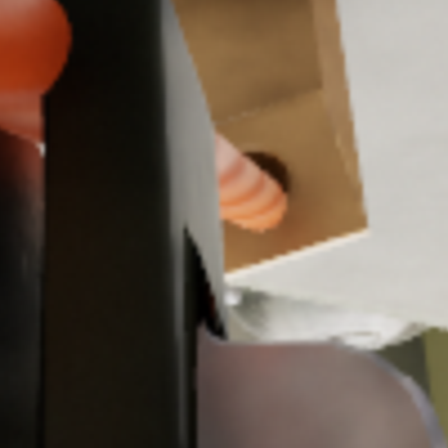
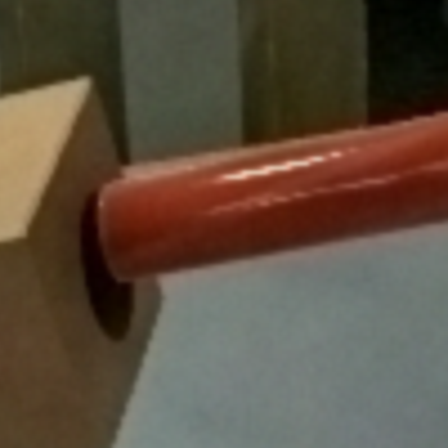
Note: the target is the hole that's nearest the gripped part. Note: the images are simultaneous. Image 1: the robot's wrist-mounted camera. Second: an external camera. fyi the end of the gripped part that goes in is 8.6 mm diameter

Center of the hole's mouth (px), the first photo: (247, 184)
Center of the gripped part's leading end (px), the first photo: (259, 203)
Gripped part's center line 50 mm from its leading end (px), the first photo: (223, 182)
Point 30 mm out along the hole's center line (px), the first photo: (231, 172)
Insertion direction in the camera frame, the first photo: [0.21, 0.09, 0.97]
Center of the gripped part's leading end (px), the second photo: (112, 233)
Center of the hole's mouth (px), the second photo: (107, 266)
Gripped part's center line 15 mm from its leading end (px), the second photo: (284, 200)
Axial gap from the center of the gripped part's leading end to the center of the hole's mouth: 1.8 mm
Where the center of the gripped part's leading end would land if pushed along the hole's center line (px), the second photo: (93, 237)
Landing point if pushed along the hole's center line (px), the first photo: (259, 203)
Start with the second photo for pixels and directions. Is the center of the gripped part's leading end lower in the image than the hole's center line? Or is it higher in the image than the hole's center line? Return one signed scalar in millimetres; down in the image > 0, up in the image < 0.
-2.7
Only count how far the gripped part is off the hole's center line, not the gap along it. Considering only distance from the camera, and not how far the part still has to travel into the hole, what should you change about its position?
Move it farther from the camera
